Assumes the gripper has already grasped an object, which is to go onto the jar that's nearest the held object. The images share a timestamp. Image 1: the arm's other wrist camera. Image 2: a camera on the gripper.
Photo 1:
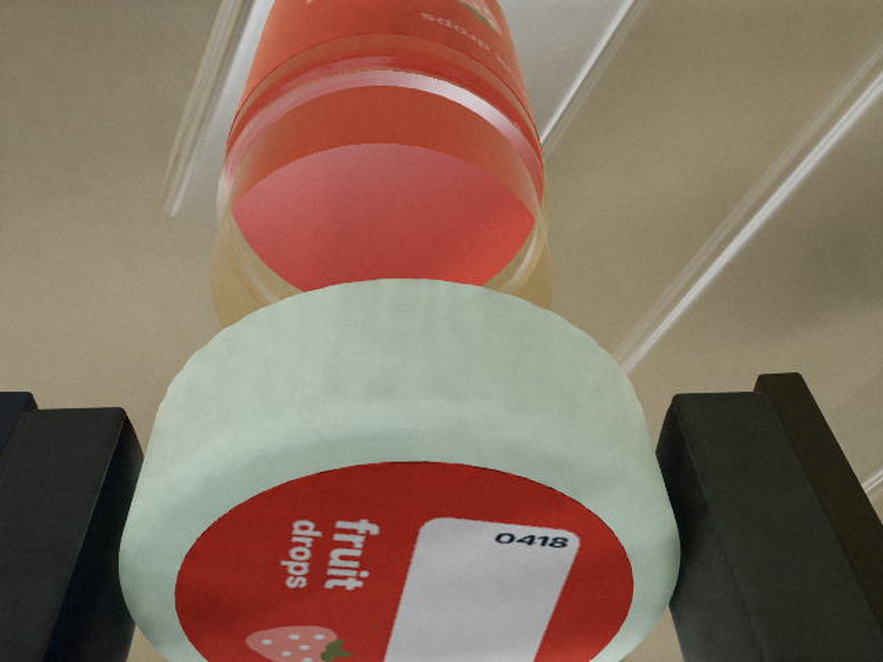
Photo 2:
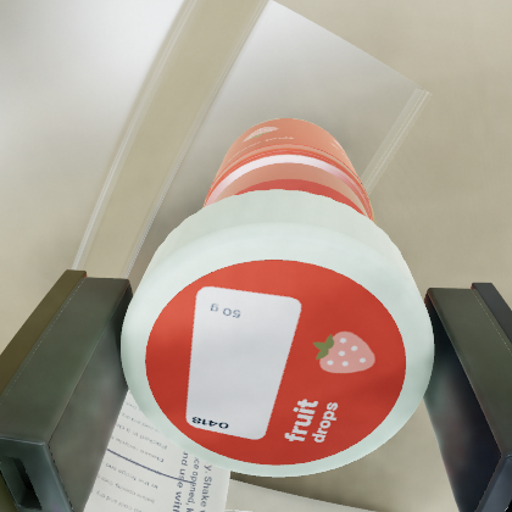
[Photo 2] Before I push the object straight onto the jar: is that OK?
No. Move the object 2.6 mm to the right and 2.7 mm away from the viewer. Then slide it straight on.
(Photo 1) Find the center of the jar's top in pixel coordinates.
(383, 298)
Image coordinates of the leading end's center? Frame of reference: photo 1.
(403, 470)
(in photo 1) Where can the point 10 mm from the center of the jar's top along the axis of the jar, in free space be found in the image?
(382, 346)
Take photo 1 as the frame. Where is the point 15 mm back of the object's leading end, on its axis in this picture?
(404, 585)
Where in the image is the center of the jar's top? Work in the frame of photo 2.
(288, 270)
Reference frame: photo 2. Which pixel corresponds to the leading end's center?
(278, 322)
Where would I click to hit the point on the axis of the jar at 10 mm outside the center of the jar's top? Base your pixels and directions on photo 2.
(289, 289)
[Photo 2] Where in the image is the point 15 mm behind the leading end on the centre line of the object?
(276, 369)
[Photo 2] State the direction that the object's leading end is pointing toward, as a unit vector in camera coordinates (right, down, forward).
[0.02, -0.42, 0.91]
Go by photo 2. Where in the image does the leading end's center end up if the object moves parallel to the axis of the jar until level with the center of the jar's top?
(277, 260)
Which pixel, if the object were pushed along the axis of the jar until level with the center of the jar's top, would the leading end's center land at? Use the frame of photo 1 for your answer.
(404, 312)
